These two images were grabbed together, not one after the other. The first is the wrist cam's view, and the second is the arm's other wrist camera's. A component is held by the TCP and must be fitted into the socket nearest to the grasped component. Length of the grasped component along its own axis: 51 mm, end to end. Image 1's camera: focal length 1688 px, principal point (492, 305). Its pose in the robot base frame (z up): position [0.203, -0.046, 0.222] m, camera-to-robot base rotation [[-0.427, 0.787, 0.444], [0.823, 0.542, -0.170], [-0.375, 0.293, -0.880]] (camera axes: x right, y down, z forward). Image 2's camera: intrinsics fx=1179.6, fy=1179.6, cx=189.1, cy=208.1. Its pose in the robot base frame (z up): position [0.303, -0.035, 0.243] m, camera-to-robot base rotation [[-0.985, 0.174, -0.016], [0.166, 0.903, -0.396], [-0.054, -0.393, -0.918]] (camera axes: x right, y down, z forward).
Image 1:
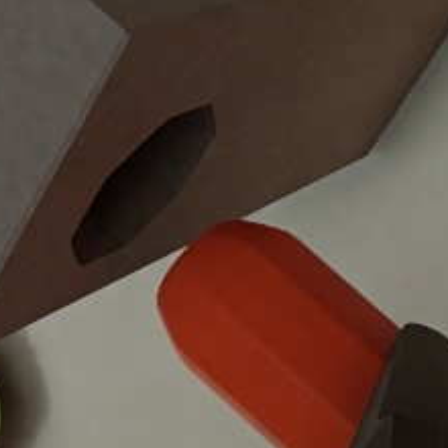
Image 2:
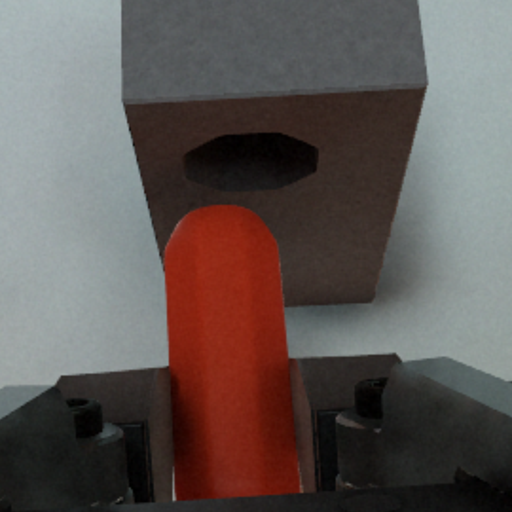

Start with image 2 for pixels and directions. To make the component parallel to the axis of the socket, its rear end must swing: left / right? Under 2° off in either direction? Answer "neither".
neither
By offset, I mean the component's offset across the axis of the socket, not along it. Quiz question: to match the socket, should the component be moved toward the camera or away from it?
Toward it
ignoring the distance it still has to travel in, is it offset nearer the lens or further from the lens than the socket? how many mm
further from the lens, 3 mm
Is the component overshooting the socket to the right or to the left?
left
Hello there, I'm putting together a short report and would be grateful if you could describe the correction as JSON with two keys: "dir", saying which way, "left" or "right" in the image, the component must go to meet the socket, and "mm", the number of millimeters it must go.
{"dir": "right", "mm": 5}
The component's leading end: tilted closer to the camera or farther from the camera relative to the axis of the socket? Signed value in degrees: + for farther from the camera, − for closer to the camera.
4
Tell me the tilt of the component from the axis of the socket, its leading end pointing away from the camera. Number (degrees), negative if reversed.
4
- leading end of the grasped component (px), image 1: (195, 261)
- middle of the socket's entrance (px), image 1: (145, 185)
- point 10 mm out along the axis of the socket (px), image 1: (215, 245)
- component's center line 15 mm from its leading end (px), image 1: (295, 350)
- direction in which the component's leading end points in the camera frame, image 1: [-0.75, -0.64, 0.17]
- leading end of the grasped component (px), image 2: (219, 221)
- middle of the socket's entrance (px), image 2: (250, 163)
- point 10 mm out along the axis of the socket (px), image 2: (253, 222)
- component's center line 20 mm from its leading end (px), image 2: (227, 340)
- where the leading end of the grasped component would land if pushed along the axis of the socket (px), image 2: (217, 174)
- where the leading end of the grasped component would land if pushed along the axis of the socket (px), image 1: (141, 214)
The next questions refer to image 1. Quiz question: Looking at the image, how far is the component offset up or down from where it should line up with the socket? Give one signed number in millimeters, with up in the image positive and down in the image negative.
-3 mm
